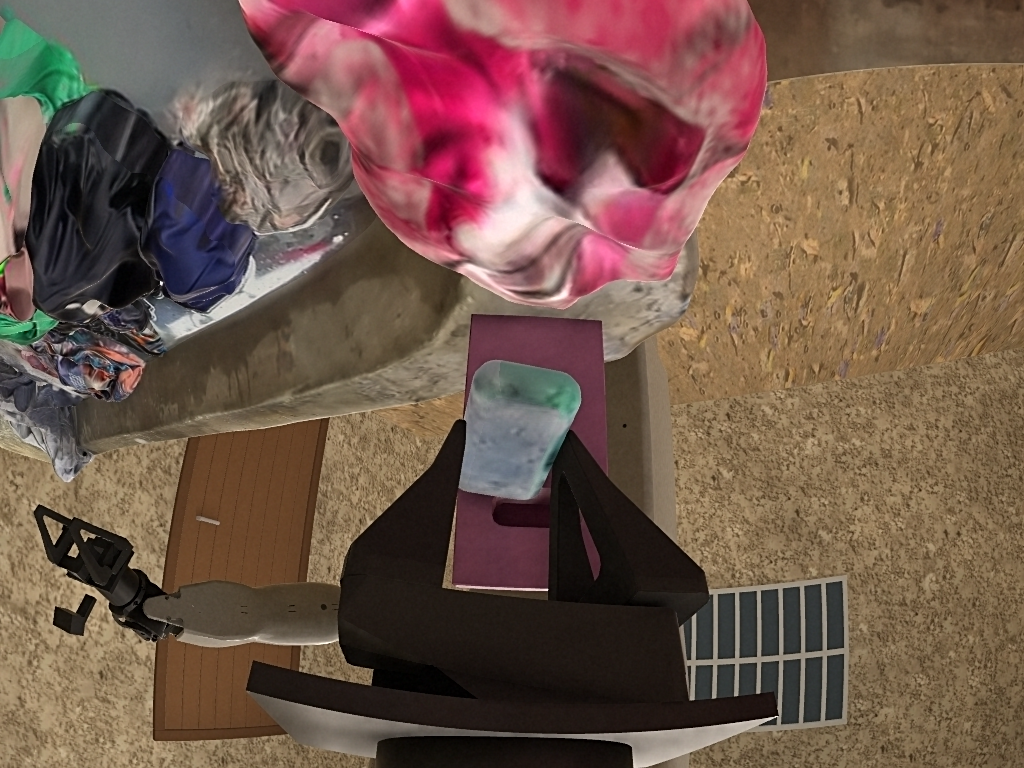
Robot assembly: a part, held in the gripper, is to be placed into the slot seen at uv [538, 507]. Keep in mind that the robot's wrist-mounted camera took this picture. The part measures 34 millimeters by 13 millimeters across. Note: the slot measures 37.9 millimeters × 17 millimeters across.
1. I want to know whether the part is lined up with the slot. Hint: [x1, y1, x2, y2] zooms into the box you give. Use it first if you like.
[350, 300, 640, 590]
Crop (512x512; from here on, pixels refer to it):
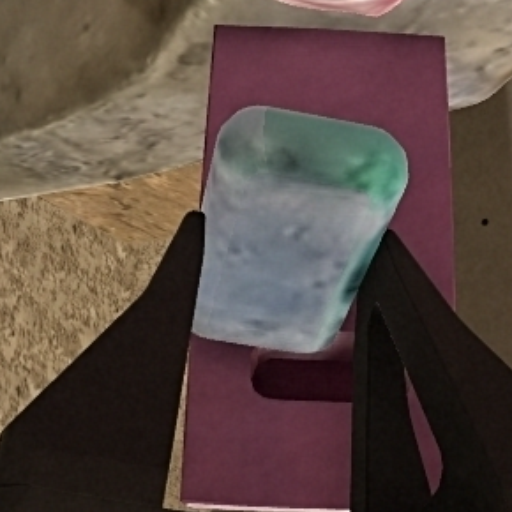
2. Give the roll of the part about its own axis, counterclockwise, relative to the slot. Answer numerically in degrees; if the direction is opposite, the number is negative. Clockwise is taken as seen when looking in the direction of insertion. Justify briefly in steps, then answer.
Across its leading end, its midline runs from [190, 319] to [317, 339]
Matched to the slot, that would run from [189, 322] to [317, 336]
So it's rolled about 3° clockwise
So: -3
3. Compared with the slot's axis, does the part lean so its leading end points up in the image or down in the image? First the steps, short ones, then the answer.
Leading end at [254, 330]
50 mm back along its center line: [306, 177]
If it were straight, that would be at [256, 264]
The difference has a component of 95.5 px up in the image
At about 5.47 px/mm, that's 95.5 / 5.47 = 17.5 mm
Its rear end leans asin(17.5 / 50) = 20° that way, so its leading end points down in the image
So: down
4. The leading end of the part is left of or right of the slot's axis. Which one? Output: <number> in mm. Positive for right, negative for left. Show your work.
Leading end at [254, 330], slot at [331, 366]
Gap along the axis ≈ 13.9 mm
Pushed straight in, it lands at [253, 342]
Its miss has a component of 78.0 px left
Scale that way ≈ 4.28 px/mm
Offset = 78.0 / 4.28 = 18.2 mm
So: -18.2
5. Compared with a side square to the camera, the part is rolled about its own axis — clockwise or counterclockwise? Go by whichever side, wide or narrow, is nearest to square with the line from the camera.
counterclockwise
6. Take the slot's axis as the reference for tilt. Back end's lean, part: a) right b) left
a
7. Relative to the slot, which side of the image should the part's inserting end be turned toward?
Right
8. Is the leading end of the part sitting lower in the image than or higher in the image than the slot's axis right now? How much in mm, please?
5.4 mm higher
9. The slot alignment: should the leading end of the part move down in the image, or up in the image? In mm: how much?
5.4 mm down
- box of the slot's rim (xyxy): [250, 329, 412, 403]
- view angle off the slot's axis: 12 deg
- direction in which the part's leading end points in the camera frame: [-0.21, 0.69, 0.69]
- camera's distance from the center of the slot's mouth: 21.3 cm
